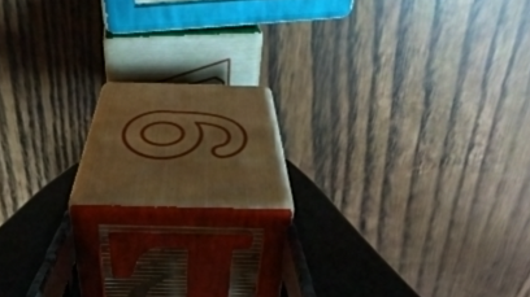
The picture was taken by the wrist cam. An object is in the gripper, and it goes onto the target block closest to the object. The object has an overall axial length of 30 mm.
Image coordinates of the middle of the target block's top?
(184, 101)
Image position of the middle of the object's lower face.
(185, 146)
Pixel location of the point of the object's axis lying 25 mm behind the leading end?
(181, 253)
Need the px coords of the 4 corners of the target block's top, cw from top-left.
(101, 37), (264, 31), (253, 155), (112, 164)
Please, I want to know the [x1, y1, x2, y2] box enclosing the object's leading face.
[102, 78, 271, 203]
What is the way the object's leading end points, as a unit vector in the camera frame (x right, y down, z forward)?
[0.01, -0.51, 0.86]
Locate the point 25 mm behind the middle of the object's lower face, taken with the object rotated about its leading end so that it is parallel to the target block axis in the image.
(200, 251)
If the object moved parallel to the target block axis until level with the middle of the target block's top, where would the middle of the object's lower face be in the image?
(182, 124)
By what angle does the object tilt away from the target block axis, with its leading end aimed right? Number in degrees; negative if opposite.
7
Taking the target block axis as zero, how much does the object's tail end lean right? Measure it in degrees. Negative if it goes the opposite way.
-7
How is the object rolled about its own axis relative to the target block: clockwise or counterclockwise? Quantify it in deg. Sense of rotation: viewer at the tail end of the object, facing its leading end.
clockwise, 1°
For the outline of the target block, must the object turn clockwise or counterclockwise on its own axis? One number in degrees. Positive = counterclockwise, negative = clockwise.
1
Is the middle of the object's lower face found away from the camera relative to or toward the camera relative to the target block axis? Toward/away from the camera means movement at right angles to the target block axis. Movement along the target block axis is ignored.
away
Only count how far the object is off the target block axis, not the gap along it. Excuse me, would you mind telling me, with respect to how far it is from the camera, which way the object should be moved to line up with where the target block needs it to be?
Nearer the camera
